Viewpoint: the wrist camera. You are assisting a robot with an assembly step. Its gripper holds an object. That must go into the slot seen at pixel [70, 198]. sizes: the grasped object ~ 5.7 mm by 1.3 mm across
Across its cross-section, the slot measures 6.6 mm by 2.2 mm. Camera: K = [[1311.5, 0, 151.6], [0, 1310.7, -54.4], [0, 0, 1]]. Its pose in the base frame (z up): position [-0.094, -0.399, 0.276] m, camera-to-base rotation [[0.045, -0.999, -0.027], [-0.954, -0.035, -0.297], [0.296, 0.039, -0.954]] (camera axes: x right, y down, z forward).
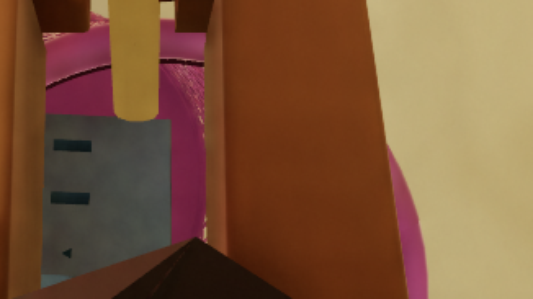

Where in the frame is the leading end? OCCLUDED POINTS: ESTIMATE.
(136, 116)
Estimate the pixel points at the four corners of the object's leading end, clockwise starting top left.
(117, 111), (155, 112), (155, 121), (117, 121)
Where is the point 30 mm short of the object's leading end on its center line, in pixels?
(134, 7)
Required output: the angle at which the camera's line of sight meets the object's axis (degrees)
23.6°
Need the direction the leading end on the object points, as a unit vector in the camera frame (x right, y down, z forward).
[0.00, 0.52, 0.86]
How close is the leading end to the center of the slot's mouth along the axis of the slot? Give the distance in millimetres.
53.1 mm
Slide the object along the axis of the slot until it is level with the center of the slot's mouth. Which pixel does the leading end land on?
(109, 264)
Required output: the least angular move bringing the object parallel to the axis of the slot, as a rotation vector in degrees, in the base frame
[4, 3, -4]
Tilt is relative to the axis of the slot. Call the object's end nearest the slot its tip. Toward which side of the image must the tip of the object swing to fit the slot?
Left
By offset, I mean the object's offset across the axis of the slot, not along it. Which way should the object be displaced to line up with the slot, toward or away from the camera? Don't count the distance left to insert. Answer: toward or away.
away
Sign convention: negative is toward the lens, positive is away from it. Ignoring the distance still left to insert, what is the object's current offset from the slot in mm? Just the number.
-10.6
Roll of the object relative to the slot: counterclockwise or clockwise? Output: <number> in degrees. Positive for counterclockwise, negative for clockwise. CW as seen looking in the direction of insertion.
-0.7
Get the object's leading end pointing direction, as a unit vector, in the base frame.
[-0.54, -0.27, -0.80]
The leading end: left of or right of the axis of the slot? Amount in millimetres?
Right, 8.0 mm
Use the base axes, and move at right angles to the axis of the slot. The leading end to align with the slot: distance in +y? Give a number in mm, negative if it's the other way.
5.1
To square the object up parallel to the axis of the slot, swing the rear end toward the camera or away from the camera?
Away
